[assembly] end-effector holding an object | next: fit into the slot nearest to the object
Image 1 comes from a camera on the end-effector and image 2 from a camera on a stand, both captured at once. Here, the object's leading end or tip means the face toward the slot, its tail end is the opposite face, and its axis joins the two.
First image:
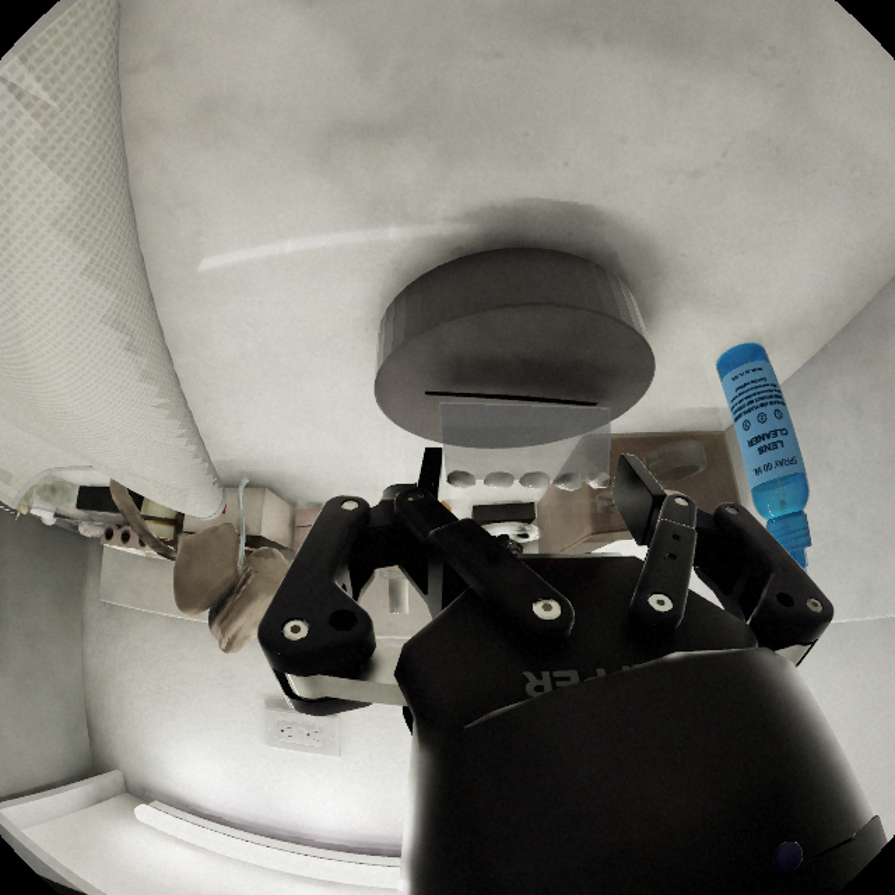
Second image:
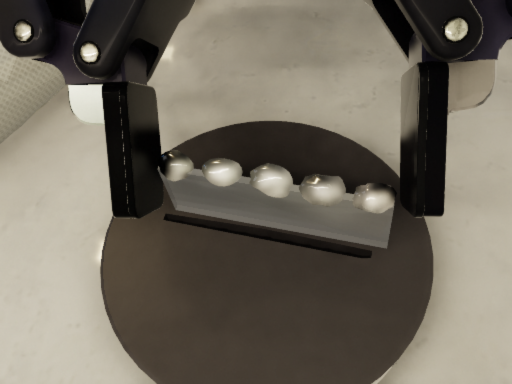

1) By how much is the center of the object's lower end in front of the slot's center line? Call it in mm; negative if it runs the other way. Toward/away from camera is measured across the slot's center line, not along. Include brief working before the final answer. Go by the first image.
The first image: leading end at (531, 404), slot at (517, 397)
The second image: leading end at (277, 225), slot at (263, 233)
Let g be the gap along the axis, d the offset away from the first image's camera, and s the offset to the right in the first image
s ≈ 5.4 mm
In the first image it looks 3.3 mm out along the axis: 0.88 g + 0.47 d - 0.01 s = 3.3
In the second image it looks 2.3 mm out along the axis: 0.51 g - 0.86 d + 0.06 s = 2.3
Solving: g = 3.8 mm, d = 0.0 mm
Answer: 0.0
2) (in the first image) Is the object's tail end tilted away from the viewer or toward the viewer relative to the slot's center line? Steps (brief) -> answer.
Leading end at (531, 404)
30 mm back along its center line: (536, 476)
If it were straight, that would be at (539, 474)
The difference has a component of 3.1 px away from the viewer
At about 0.74 px/mm, that's 3.1 / 0.74 = 4.2 mm
Its tail end leans asin(4.2 / 30) = 8° that way, so its leading end points toward the viewer
Answer: away
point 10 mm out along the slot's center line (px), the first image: (519, 419)
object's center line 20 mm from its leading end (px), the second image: (275, 200)
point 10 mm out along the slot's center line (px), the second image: (261, 219)
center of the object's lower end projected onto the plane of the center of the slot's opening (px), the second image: (277, 231)
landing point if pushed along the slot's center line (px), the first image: (529, 396)
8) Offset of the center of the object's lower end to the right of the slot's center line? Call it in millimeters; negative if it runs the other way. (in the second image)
+5.3
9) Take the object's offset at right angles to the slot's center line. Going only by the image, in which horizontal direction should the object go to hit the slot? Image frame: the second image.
Leftward
